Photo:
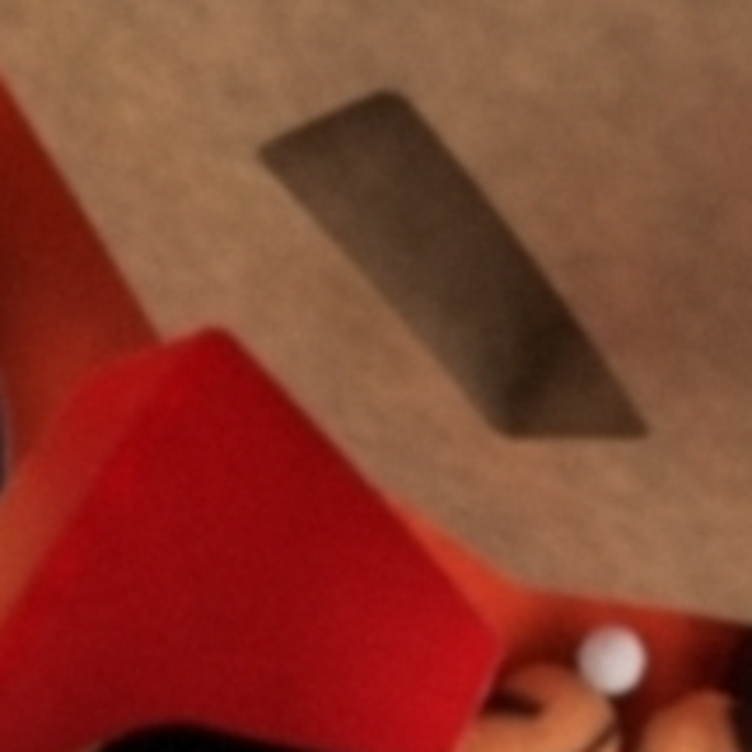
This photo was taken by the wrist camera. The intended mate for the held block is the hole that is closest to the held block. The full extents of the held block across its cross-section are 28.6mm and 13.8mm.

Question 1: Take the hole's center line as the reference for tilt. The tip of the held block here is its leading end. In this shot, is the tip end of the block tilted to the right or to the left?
It's tilted to the left.

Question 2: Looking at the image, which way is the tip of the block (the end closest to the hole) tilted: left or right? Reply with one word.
left

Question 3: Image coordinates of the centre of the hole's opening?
[459, 287]

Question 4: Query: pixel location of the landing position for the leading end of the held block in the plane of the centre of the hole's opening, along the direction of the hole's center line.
[461, 286]

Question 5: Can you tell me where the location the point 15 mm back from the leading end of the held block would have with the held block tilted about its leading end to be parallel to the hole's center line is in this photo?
[172, 704]

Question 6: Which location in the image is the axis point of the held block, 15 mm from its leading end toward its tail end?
[192, 708]

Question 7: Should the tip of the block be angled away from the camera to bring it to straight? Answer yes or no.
no

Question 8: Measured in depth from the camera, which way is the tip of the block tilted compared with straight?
Away from the camera

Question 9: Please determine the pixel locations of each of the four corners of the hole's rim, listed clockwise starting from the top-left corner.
[248, 150], [394, 82], [656, 439], [499, 439]
